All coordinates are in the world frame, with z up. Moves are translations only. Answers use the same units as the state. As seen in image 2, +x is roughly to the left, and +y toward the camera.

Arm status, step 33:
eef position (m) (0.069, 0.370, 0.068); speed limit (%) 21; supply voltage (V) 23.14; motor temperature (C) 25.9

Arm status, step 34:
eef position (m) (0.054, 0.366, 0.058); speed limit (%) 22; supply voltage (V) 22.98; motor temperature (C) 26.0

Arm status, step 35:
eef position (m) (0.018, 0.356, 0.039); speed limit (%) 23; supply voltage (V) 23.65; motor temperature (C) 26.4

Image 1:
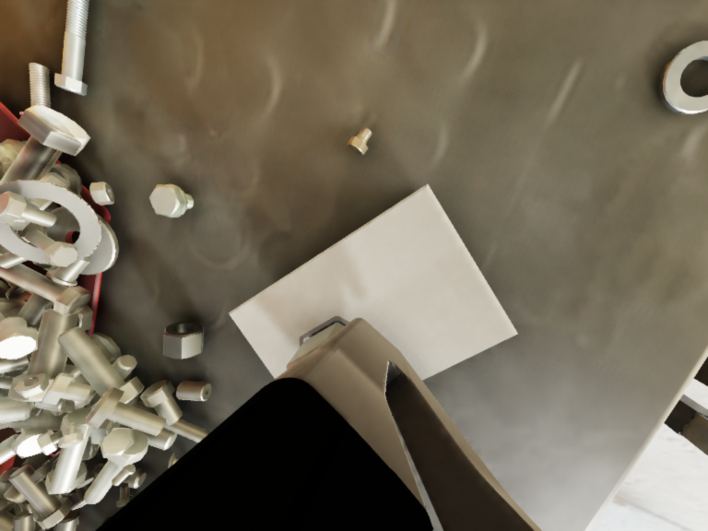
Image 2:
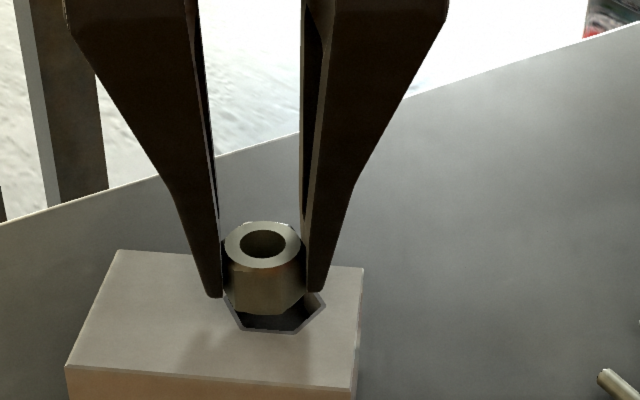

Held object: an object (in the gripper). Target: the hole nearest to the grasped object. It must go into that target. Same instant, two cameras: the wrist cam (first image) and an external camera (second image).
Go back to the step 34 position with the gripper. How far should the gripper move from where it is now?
(0.036, 0.010, 0.019)
